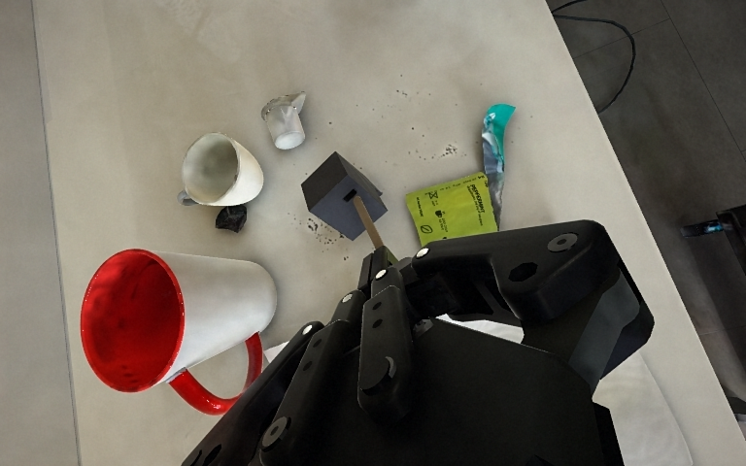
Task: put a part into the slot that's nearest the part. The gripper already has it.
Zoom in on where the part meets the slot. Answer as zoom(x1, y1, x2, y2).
zoom(300, 170, 400, 270)
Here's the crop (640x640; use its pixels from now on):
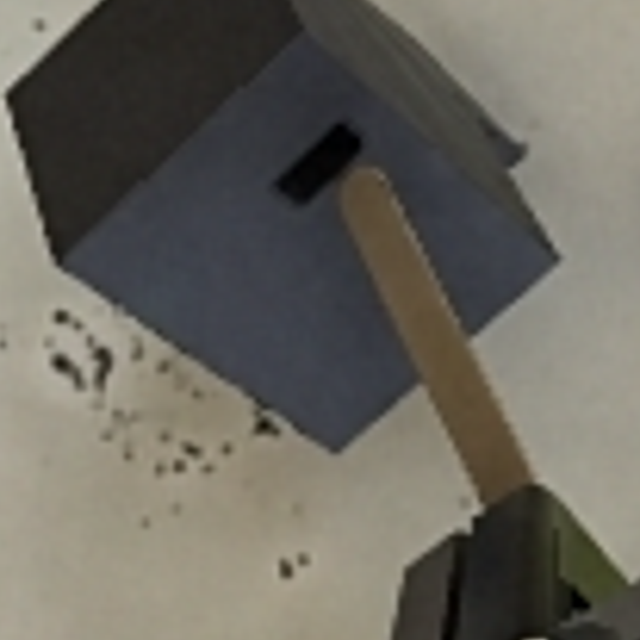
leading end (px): (353, 175)
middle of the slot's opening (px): (320, 165)
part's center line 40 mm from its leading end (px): (500, 478)
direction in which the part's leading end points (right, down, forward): [-0.36, -0.74, 0.57]
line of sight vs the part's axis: 48°
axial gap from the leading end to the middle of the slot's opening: 1.2 mm
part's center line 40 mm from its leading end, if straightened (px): (483, 430)
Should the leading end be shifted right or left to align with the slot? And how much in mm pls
left, 2.5 mm
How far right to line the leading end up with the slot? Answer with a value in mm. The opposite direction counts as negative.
-2.5
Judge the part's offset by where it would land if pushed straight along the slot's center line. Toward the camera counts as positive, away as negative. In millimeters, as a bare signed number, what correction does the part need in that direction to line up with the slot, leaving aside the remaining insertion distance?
2.1
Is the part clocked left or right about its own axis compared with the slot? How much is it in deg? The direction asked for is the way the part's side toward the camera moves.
Hard to tell from this view: somewhere between 22° left and 8° right. A closer look or another angle would help.
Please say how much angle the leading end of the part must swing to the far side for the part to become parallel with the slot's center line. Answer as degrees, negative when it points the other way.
+10
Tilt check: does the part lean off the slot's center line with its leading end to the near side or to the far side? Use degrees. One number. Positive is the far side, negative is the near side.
-10
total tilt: 10°
